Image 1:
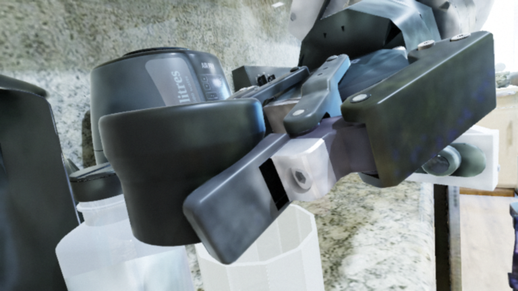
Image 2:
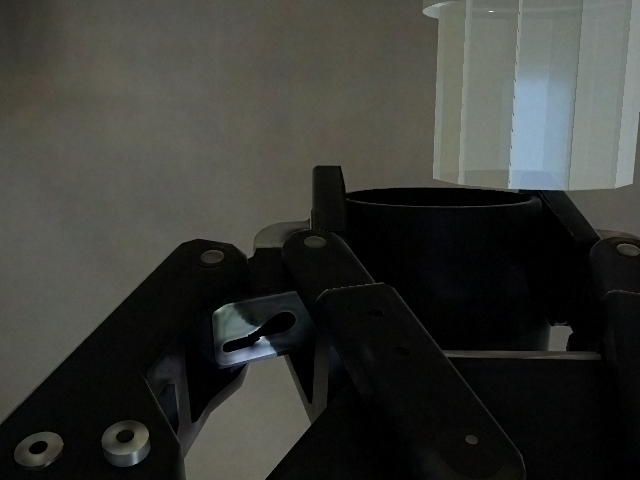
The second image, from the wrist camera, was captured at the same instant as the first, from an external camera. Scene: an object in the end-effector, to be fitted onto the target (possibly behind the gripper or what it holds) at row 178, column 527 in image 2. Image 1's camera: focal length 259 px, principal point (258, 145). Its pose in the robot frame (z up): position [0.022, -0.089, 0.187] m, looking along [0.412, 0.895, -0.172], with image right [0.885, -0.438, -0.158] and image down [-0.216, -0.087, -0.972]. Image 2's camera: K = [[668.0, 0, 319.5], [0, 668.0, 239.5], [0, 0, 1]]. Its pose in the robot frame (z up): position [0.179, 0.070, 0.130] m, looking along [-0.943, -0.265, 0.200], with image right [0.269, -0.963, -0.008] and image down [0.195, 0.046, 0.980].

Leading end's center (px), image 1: (202, 212)
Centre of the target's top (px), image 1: (255, 227)
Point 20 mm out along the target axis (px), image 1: (245, 171)
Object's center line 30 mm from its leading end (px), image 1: (188, 131)
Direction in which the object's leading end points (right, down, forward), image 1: [0.12, 0.98, 0.16]
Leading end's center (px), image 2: (435, 195)
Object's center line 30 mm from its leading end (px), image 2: (433, 319)
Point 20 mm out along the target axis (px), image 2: (521, 267)
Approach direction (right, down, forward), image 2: [0.01, -0.98, -0.20]
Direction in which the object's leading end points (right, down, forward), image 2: [-0.01, -0.99, -0.17]
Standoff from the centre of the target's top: 0.51 cm
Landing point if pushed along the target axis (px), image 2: (436, 173)
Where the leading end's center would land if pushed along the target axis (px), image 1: (204, 225)
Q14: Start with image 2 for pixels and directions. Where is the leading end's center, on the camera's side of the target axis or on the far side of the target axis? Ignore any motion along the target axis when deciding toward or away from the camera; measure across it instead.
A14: Far side
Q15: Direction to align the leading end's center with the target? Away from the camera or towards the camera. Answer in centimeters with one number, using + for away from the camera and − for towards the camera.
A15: -0.46
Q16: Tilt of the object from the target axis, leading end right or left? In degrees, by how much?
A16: Left, 1°
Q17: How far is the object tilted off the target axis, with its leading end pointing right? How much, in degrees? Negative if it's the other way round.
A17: -1
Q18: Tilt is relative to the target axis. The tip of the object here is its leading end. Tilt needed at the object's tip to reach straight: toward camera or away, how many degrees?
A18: Toward, 2°
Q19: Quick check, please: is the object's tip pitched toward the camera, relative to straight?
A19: No
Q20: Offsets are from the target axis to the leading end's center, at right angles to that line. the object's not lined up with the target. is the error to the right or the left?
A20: to the left
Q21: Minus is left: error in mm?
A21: -19.8 mm
